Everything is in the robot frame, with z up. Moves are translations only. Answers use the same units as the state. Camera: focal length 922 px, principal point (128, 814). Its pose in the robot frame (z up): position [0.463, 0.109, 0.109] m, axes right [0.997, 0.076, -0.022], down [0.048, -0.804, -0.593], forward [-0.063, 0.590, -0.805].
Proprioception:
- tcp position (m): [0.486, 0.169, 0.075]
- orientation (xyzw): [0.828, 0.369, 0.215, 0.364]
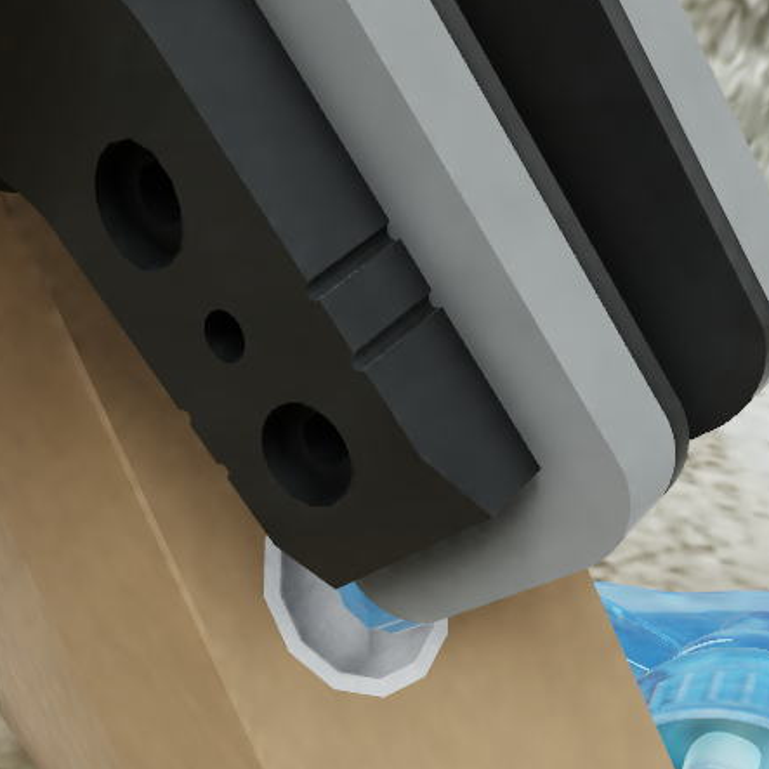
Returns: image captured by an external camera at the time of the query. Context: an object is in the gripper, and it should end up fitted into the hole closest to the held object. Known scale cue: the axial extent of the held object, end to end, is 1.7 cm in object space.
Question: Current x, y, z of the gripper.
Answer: [0.486, 0.169, 0.075]

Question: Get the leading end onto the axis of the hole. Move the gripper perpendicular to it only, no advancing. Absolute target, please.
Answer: [0.486, 0.169, 0.075]
